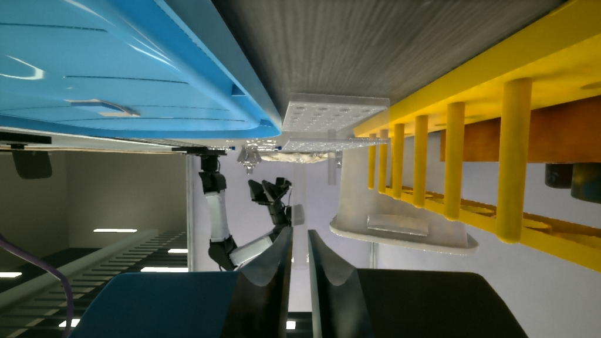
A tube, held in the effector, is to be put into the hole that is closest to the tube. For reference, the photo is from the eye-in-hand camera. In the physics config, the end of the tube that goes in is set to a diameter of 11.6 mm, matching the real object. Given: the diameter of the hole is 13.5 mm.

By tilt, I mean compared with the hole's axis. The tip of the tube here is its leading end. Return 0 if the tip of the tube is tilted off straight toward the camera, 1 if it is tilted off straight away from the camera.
1
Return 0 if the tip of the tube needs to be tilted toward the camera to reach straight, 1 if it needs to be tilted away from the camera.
0
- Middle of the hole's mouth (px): (299, 143)
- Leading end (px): (299, 158)
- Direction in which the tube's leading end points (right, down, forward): [-0.01, -0.98, 0.18]
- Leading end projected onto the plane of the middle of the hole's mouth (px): (299, 142)
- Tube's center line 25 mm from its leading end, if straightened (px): (299, 190)
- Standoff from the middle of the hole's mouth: 12 mm
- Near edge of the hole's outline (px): (299, 142)
